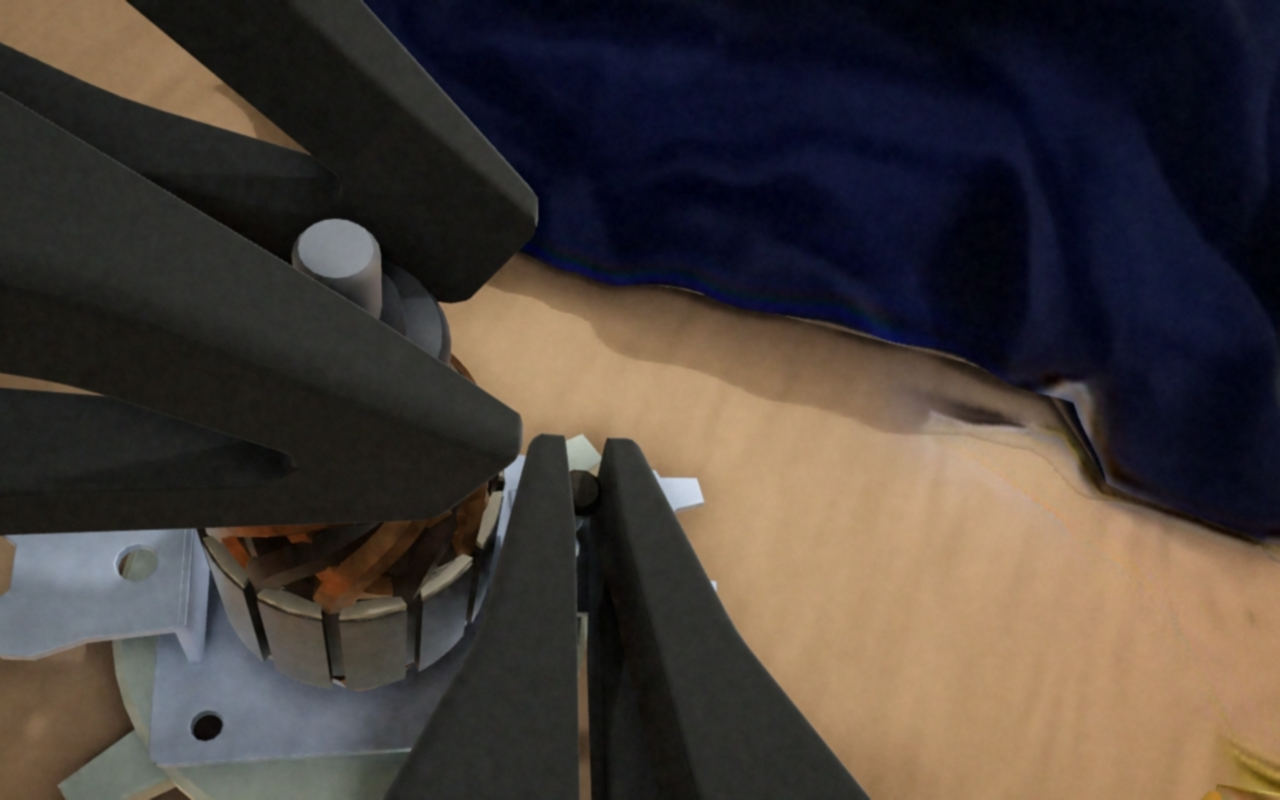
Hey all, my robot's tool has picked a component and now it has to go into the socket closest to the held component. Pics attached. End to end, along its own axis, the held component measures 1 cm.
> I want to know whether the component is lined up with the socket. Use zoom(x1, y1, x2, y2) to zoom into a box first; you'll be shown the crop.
zoom(520, 440, 640, 560)
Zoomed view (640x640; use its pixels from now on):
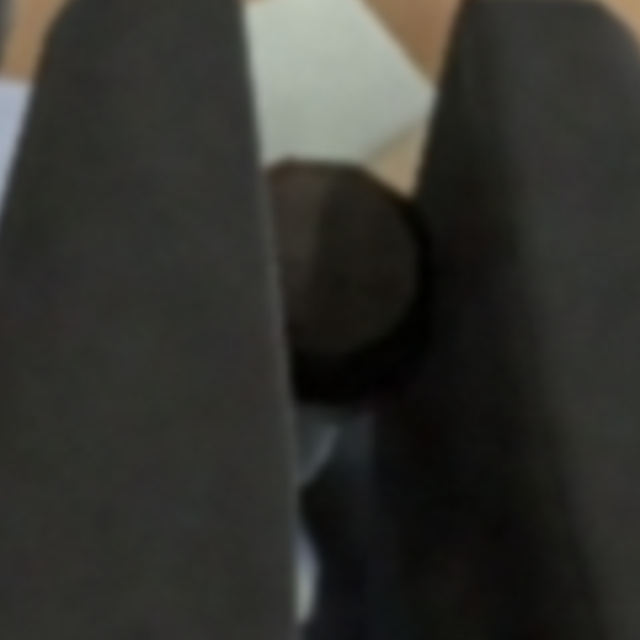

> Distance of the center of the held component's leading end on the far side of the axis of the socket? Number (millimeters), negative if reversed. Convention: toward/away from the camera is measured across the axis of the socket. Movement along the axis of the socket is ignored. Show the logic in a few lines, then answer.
Bottom at (262,444), socket at (220,568)
Gap along the axis ≈ 0.5 mm
Pushed straight in, it lands at (259,454)
Its miss has a component of 121.0 px to the far side
Scale that way ≈ 42.54 px/mm
Offset = 121.0 / 42.54 = 2.8 mm
So: +2.8

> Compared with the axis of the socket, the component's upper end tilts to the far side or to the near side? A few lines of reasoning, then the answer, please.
If it were straight, the component would be seen about 25° from end-on
It's seen about 23° from end-on
Its upper end leans 25 - 23 = 2° to the near side, so its bottom points to the far side
So: near side
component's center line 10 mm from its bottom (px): (322,261)
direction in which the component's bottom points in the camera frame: [-0.17, 0.46, 0.87]
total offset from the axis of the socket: 2.8 mm
